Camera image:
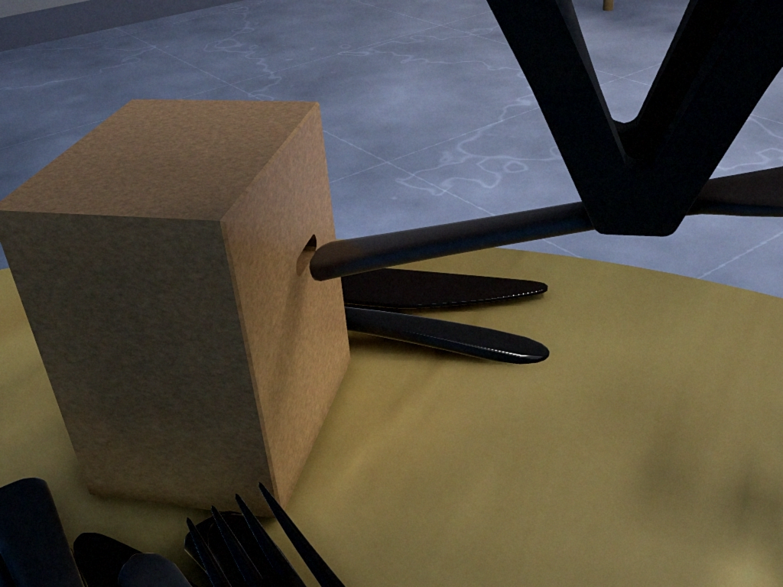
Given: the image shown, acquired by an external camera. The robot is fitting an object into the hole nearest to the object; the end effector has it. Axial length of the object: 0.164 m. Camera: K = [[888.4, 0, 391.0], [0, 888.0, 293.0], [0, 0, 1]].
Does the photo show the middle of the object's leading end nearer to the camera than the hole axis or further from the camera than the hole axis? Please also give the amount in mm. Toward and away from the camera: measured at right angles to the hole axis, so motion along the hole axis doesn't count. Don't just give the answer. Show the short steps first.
Leading end at (316, 262), hole at (306, 255)
Gap along the axis ≈ 3.9 mm
Pushed straight in, it lands at (299, 261)
Its miss has a component of 7.0 px nearer to the camera
Scale that way ≈ 1.47 px/mm
Offset = 7.0 / 1.47 = 4.8 mm
Final answer: 4.8 mm nearer

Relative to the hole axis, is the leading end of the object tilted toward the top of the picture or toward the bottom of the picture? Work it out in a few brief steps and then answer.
Leading end at (316, 262)
50 mm back along its center line: (539, 224)
If it were straight, that would be at (545, 275)
The difference has a component of 50.2 px toward the top of the picture
At about 4.9 px/mm, that's 50.2 / 4.9 = 10.2 mm
Its back end leans asin(10.2 / 50) = 12° that way, so its leading end points toward the bottom of the picture
Final answer: down

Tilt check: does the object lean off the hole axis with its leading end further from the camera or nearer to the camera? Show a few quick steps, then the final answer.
If it were straight, the object would be seen about 72° from end-on
It's seen about 65° from end-on
Its back end leans 72 - 65 = 7° nearer to the camera, so its leading end points further from the camera
Final answer: further
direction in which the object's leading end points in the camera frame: [-0.93, 0.14, 0.35]
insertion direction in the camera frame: [-0.97, -0.06, 0.23]
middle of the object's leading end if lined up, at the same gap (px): (323, 255)
